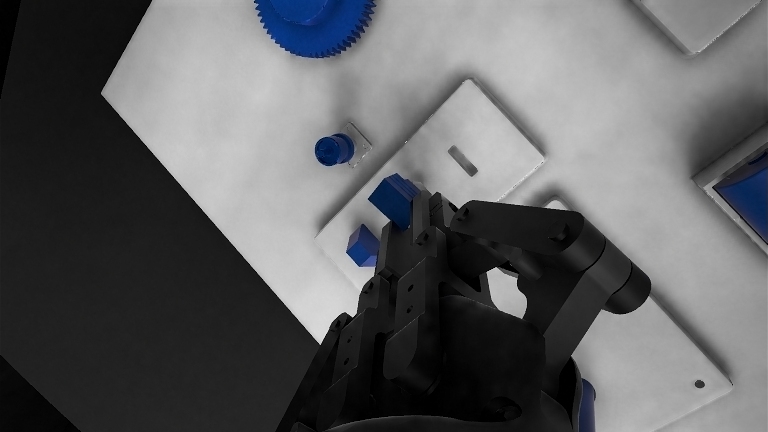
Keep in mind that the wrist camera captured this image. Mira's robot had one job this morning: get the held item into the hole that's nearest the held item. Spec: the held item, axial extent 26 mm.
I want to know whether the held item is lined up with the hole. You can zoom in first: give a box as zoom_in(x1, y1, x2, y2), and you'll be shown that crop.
zoom_in(350, 140, 460, 250)
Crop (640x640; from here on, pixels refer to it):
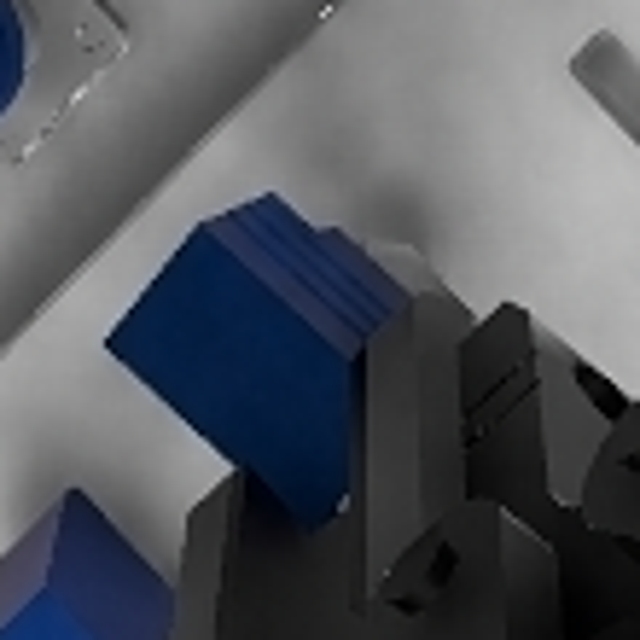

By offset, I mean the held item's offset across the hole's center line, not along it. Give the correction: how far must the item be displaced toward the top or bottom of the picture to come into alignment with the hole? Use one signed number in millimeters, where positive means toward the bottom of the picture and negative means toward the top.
+3.2 mm

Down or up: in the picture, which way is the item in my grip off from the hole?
up

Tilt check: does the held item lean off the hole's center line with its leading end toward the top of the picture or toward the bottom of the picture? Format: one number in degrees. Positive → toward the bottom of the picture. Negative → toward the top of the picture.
0.7

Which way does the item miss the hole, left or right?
left

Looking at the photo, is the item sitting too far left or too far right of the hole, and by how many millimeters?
Too far left, 1.8 mm

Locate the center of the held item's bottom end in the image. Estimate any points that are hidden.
(363, 315)

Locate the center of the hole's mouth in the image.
(413, 334)

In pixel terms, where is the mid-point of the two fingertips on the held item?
(410, 522)

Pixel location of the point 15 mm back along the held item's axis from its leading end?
(302, 351)

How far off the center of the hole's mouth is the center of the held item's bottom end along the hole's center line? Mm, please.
8.3 mm

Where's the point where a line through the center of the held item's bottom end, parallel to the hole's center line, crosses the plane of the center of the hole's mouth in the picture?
(393, 295)
